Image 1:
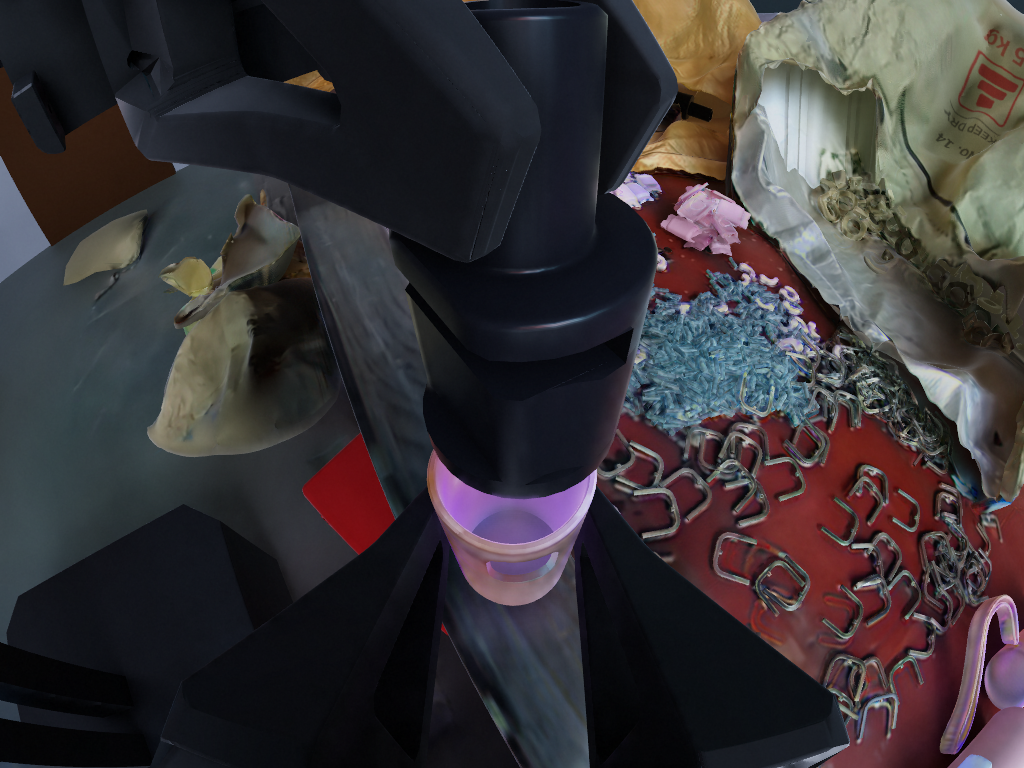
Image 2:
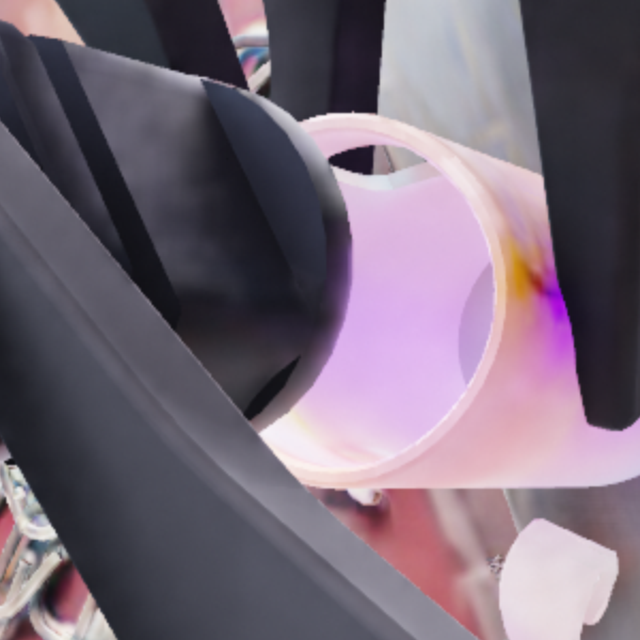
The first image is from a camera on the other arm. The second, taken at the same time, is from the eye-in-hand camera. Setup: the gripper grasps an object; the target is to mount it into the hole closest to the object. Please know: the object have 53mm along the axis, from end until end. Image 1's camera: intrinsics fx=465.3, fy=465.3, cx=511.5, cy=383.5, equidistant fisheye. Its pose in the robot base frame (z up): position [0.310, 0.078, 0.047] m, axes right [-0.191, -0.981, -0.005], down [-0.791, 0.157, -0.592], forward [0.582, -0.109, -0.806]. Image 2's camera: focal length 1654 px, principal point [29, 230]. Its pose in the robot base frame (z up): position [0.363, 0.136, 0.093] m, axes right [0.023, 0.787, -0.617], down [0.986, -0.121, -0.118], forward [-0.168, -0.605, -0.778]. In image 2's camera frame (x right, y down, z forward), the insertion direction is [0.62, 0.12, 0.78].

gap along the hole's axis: 19.1 mm
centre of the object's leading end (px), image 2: [190, 265]
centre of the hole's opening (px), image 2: [330, 297]
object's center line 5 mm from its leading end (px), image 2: [154, 261]
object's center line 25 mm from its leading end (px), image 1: [518, 279]
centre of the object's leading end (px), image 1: [522, 416]
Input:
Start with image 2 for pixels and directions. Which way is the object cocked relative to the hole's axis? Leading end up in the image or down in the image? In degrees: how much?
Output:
2 degrees up
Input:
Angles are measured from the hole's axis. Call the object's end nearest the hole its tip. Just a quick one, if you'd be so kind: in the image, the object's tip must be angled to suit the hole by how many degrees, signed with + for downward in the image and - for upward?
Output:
+2°
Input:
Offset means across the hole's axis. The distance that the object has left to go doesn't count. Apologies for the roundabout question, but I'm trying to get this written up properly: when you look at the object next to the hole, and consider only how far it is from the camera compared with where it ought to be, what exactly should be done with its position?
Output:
Move it closer to the camera
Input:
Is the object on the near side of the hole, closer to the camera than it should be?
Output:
No
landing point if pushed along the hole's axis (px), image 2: [314, 289]
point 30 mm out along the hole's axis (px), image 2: [122, 260]
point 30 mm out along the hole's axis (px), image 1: [511, 366]
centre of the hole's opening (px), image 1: [512, 469]
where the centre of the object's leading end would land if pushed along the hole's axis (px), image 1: [520, 472]
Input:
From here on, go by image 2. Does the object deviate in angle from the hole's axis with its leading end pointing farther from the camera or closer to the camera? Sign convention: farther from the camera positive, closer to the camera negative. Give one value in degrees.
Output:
2
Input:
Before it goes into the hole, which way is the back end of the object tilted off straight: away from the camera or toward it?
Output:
The back end is tilted 2° toward the camera.
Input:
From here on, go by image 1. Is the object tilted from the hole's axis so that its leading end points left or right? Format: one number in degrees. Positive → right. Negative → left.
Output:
1
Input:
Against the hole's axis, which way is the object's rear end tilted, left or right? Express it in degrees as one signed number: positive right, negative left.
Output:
-1
